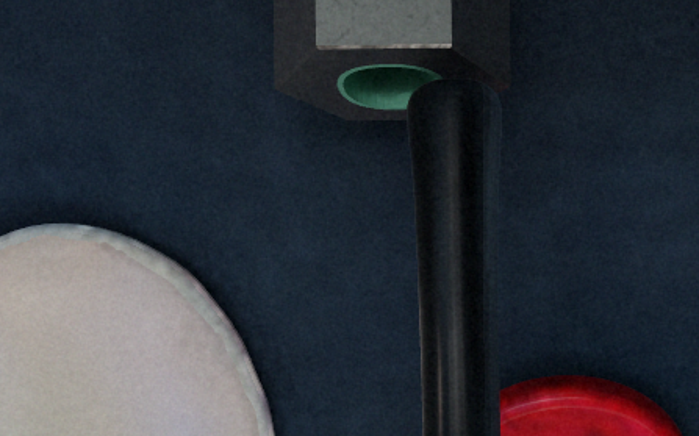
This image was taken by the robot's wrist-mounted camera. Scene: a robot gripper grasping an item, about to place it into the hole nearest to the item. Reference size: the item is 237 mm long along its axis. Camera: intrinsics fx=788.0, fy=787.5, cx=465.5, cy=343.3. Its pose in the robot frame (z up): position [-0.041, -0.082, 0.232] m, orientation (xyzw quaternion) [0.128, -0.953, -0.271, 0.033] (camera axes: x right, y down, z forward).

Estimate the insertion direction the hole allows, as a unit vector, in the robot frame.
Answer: [0.24, -0.80, -0.55]

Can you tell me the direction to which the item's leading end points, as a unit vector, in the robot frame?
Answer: [0.25, -0.81, -0.52]
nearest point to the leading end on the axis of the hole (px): (393, 107)
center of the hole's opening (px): (393, 88)
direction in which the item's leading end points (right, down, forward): [-0.02, -1.00, 0.00]

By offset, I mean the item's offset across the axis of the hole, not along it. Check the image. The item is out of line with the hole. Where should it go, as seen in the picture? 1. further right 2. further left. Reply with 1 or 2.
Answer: 2

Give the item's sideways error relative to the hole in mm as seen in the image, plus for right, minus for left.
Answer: +13.3 mm
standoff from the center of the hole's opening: 4.3 mm
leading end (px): (453, 92)
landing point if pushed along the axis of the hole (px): (453, 72)

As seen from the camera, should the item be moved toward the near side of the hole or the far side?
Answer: far

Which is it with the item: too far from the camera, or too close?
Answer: Too close to the camera, 10.0 mm.

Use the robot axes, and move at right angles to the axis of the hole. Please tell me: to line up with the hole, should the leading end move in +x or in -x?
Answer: +x
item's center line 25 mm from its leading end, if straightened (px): (455, 209)
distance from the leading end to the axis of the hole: 16.6 mm
